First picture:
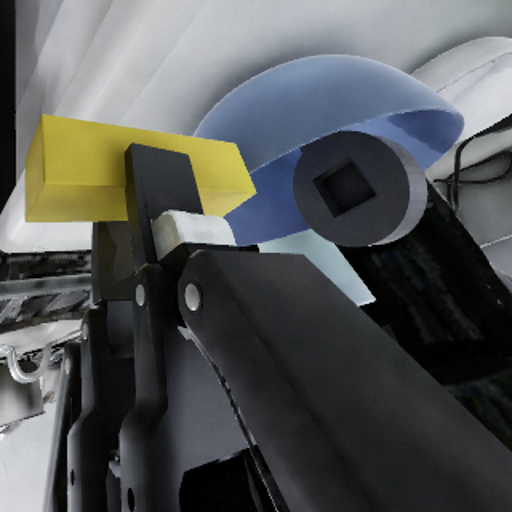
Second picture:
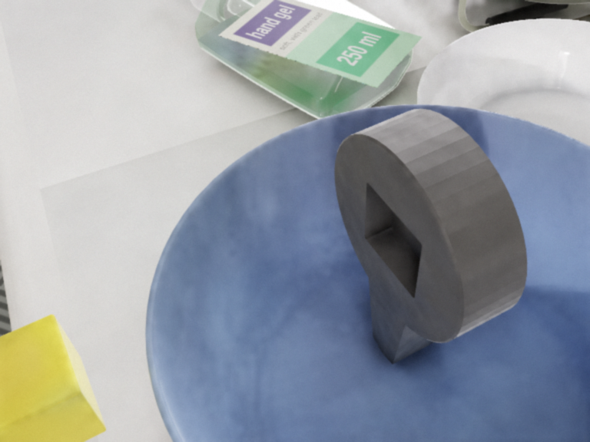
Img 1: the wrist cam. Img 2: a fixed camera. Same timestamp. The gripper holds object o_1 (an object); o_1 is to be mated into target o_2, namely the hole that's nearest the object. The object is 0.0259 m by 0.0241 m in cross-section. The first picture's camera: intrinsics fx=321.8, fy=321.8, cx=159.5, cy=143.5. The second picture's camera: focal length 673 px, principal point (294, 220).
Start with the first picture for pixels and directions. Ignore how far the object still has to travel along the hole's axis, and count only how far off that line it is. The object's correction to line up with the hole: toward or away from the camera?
Away
